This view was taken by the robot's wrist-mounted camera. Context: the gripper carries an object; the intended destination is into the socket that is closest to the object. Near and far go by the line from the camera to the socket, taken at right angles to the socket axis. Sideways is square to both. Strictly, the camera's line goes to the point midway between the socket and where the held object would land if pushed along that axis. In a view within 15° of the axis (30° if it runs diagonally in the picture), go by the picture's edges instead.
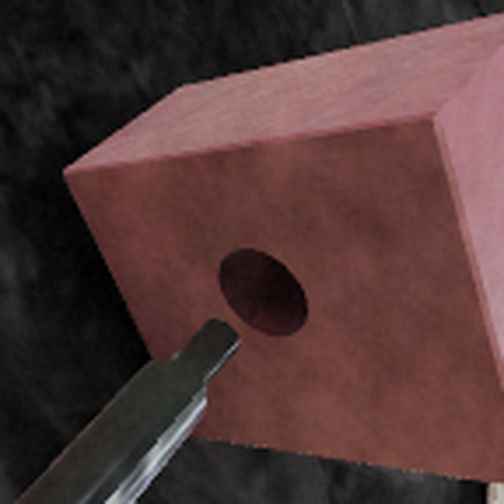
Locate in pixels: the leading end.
(220, 337)
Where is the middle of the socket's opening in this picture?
(261, 294)
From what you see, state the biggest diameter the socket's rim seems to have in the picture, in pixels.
105
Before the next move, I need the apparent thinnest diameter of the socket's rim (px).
69
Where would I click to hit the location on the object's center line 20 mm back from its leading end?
(143, 424)
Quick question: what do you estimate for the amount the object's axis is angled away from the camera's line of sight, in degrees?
46
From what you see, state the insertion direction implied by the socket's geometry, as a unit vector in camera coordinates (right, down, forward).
[0.58, -0.60, 0.55]
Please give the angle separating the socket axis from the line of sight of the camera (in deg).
49
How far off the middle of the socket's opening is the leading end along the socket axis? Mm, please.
13 mm
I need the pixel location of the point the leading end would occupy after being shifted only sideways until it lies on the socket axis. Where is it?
(212, 344)
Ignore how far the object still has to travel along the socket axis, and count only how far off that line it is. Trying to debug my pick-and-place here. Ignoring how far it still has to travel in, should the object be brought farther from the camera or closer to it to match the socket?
Farther
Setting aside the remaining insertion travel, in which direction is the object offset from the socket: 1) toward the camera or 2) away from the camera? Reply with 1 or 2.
1
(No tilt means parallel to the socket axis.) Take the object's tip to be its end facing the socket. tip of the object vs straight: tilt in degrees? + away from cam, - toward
+7°
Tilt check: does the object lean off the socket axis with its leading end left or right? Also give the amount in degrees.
2° left
